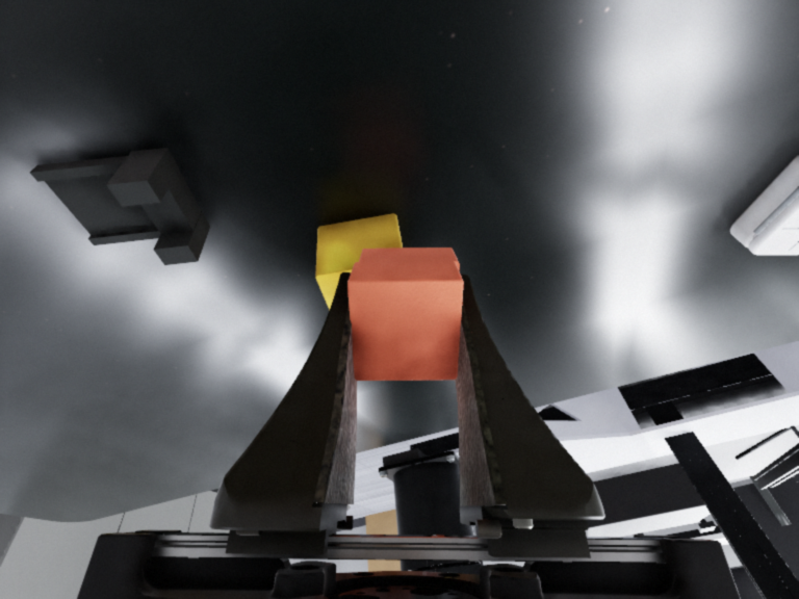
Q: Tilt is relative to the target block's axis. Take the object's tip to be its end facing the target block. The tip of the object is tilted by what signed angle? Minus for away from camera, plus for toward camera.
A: -25°

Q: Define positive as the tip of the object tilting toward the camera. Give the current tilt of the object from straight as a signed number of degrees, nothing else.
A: -25

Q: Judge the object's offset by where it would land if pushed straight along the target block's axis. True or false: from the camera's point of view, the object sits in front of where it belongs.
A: True

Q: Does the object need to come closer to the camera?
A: No.

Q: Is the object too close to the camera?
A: Yes.

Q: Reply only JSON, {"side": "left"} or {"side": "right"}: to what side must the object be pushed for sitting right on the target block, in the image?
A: {"side": "left"}

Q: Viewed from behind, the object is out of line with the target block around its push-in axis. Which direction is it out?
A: Clockwise

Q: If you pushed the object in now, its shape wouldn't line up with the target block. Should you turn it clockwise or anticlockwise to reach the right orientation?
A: Turn it anticlockwise.

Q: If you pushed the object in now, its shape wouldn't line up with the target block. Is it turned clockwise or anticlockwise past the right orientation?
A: It's turned clockwise past it.

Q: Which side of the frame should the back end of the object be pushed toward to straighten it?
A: Right

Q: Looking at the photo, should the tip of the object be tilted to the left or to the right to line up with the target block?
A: To the left.
